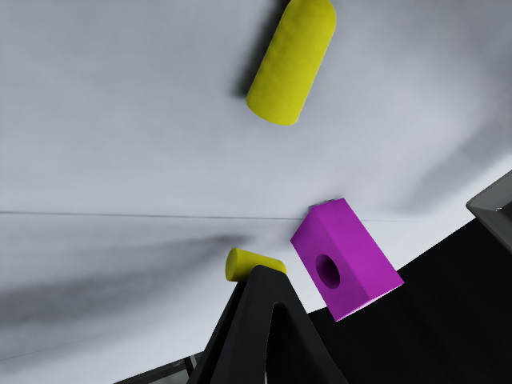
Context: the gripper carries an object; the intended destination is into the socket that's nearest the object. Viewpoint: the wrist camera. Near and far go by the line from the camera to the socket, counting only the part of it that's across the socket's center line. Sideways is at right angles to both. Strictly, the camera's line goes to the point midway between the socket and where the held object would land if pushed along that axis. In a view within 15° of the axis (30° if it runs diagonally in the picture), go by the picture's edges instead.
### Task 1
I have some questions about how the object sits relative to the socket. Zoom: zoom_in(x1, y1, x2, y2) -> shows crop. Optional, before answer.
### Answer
zoom_in(180, 190, 370, 380)
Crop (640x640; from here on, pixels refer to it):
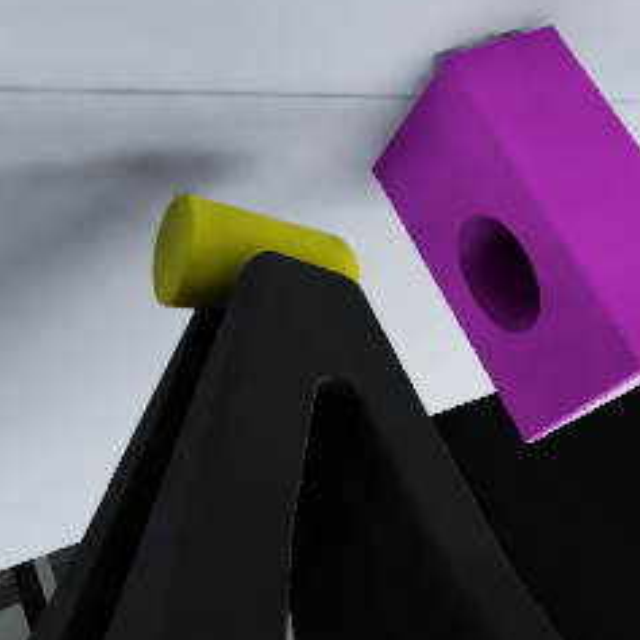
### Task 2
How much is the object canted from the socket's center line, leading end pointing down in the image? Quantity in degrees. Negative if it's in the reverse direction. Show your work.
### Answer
Leading end at (354, 281)
20 mm back along its center line: (207, 255)
If it were straight, that would be at (211, 338)
The difference has a component of 78.2 px up in the image
At about 8.8 px/mm, that's 78.2 / 8.8 = 8.9 mm
Its tail end leans asin(8.9 / 20) = 26° that way, so its leading end points down in the image
=> 26
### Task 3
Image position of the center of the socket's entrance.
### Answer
(496, 273)
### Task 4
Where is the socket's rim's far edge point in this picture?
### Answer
(466, 285)
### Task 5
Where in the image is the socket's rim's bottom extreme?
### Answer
(523, 333)
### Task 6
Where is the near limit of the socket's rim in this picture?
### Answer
(530, 261)
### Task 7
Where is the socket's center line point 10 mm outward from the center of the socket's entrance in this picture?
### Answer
(437, 299)
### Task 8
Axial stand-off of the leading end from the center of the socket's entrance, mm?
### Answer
21.2 mm
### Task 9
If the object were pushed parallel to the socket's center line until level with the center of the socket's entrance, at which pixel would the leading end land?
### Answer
(486, 228)
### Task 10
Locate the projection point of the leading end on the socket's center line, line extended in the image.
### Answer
(366, 329)
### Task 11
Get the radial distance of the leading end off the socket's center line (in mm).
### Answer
6.2 mm
